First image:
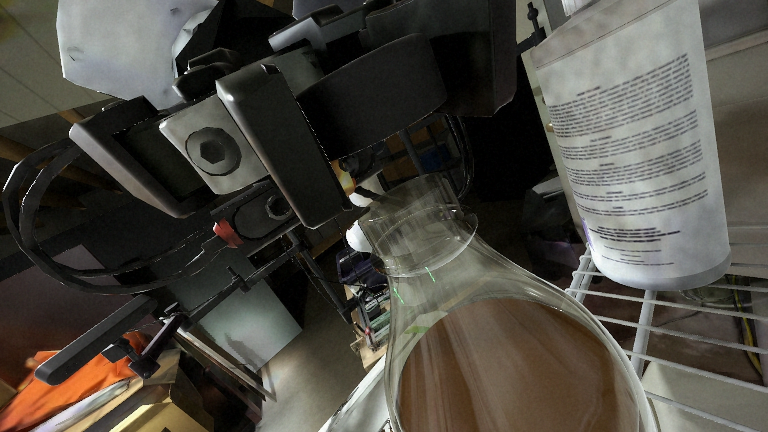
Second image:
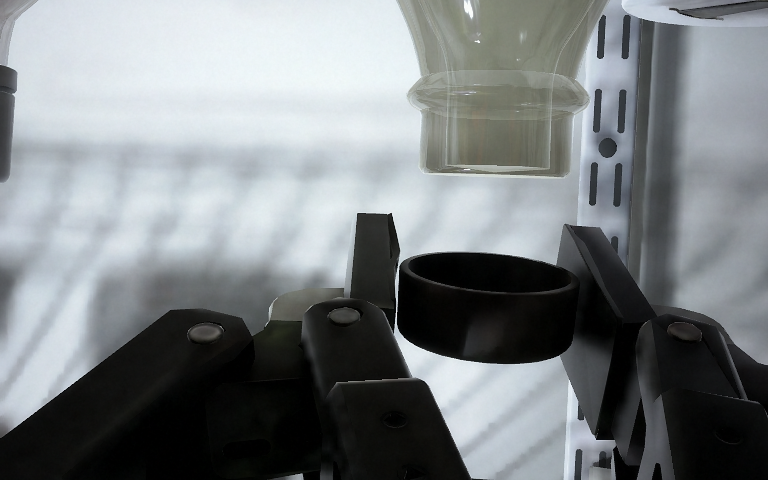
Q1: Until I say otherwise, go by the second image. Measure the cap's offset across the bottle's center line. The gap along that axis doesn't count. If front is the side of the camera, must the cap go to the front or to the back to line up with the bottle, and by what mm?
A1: To the front, 5 mm.
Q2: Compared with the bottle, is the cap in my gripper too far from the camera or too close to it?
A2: It's too far from the camera.
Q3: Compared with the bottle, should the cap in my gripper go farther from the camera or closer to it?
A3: It should go closer to the camera.
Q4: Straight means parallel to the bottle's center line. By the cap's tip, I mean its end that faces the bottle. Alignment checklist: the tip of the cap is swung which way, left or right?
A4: right
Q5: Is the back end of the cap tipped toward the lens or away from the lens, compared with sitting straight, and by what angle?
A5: Away from the lens, 8°
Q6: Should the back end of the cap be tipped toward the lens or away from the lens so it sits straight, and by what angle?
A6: Toward the lens, 8°
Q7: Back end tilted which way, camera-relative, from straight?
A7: Away from the camera.
